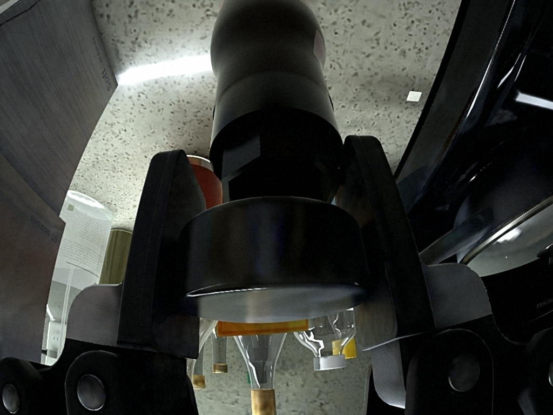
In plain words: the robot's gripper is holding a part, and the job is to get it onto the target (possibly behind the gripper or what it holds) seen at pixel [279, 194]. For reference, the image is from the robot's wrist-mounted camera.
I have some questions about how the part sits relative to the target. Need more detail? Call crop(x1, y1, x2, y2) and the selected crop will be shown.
crop(140, 50, 430, 340)
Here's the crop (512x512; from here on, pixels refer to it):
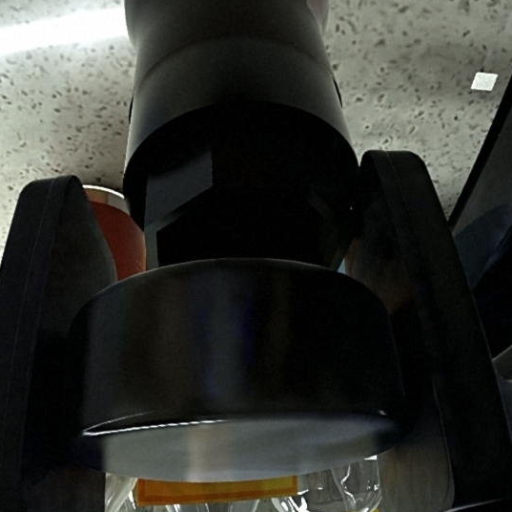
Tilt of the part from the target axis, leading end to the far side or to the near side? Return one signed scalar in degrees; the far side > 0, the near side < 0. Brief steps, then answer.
If it were straight, the part would be seen about 65° from end-on
It's seen about 66° from end-on
Its rear end leans 66 - 65 = 1° to the far side, so its leading end points to the near side
Final answer: -1
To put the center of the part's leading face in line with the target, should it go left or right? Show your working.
Leading end at [229, 340], target at [247, 255]
Gap along the axis ≈ 13.5 mm
Pushed straight on, it lands at [224, 234]
Its miss has a component of 21.7 px left
Scale that way ≈ 8.3 px/mm
Offset = 21.7 / 8.3 = 2.6 mm
Final answer: right
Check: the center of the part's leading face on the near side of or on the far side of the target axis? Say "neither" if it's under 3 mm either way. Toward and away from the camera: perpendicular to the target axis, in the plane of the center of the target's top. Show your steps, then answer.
Leading end at [229, 340], target at [247, 255]
Gap along the axis ≈ 13.5 mm
Pushed straight on, it lands at [224, 234]
Its miss has a component of 23.2 px to the near side
Scale that way ≈ 4.82 px/mm
Offset = 23.2 / 4.82 = 4.8 mm
Final answer: near side
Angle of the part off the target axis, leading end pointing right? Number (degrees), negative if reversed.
0
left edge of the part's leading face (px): [77, 348]
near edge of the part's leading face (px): [218, 251]
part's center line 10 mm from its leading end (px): [235, 435]
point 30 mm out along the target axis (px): [267, 505]
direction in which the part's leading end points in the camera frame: [-0.06, -0.86, 0.51]
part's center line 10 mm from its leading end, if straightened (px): [235, 435]
